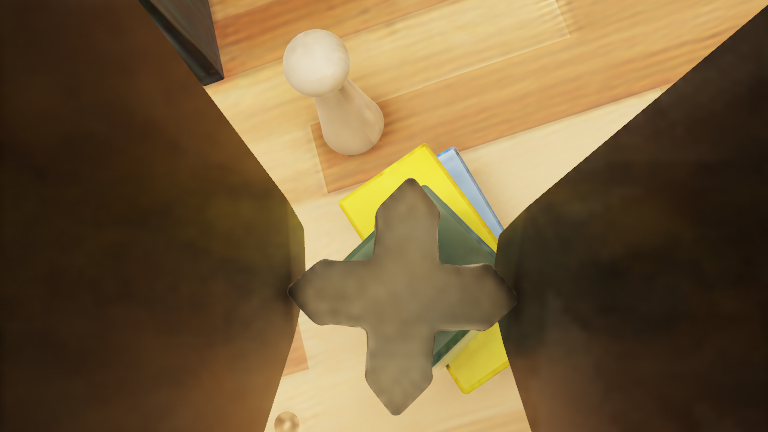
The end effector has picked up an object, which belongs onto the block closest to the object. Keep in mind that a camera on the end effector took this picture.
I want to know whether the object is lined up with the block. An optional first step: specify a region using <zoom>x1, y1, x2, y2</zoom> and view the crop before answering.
<zoom>260, 52, 640, 432</zoom>
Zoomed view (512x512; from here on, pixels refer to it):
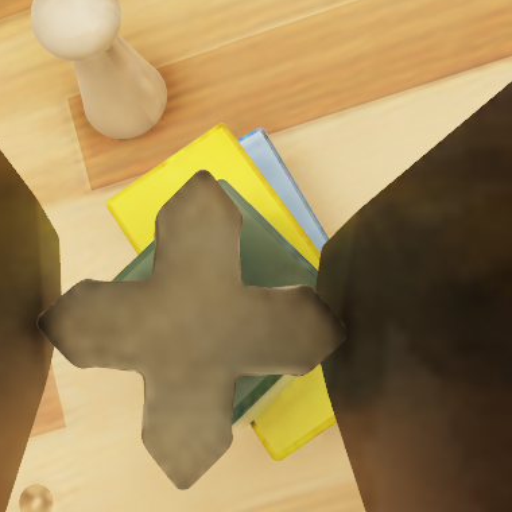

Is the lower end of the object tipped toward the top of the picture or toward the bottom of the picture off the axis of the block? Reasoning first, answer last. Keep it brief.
Lower end at [183, 321]
20 mm back along its center line: [190, 325]
If it were straight, that would be at [156, 300]
The difference has a component of 24.6 px toward the bottom of the picture
At about 8.94 px/mm, that's 24.6 / 8.94 = 2.8 mm
Its top leans asin(2.8 / 20) = 8° that way, so its lower end points toward the top of the picture
So: up

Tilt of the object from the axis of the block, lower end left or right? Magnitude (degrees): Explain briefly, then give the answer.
Lower end at [183, 321]
20 mm back along its center line: [190, 325]
If it were straight, that would be at [156, 300]
The difference has a component of 33.0 px right
At about 8.84 px/mm, that's 33.0 / 8.84 = 3.7 mm
Its top leans asin(3.7 / 20) = 11° that way, so its lower end points left
So: left, 11°

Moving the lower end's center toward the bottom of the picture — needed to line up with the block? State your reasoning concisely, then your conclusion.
Lower end at [183, 321], block at [216, 303]
Gap along the axis ≈ 12.6 mm
Pushed straight on, it lands at [196, 330]
Its miss has a component of 26.5 px toward the bottom of the picture
Scale that way ≈ 6.63 px/mm
Offset = 26.5 / 6.63 = 4.0 mm
So: no
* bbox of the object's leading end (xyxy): [56, 195, 310, 451]
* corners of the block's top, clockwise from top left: [84, 302], [220, 173], [355, 304], [211, 444]
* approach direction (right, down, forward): [0.17, 0.23, 0.96]
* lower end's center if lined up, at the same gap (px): [205, 291]
